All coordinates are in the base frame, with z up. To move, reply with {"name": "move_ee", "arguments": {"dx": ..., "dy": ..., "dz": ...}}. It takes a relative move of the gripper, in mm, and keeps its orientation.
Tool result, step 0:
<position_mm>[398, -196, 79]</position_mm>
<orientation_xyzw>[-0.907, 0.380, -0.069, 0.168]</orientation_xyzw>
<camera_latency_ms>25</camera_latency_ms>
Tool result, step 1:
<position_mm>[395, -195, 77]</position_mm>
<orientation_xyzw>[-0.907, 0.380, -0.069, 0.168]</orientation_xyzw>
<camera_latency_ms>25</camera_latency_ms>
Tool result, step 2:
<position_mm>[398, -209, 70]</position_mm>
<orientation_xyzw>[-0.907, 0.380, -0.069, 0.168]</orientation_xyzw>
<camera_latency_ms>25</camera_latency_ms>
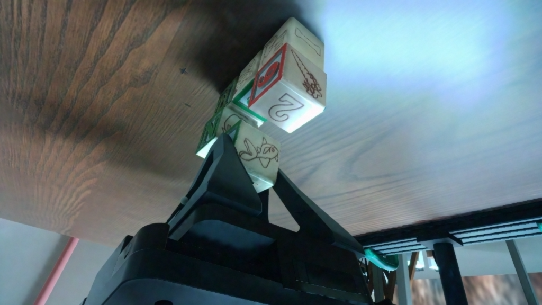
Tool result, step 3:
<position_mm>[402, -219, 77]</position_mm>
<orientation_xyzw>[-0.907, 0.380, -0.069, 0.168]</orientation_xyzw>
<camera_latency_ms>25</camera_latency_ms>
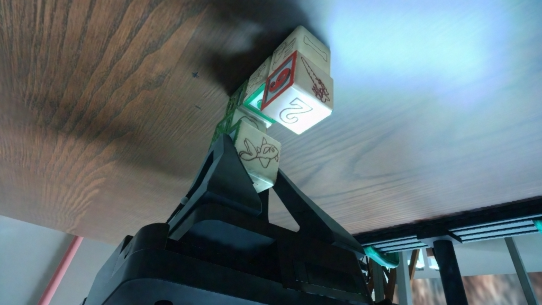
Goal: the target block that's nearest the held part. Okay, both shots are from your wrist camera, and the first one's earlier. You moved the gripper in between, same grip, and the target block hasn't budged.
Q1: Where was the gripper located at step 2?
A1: [398, -209, 70]
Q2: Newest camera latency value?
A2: 25 ms
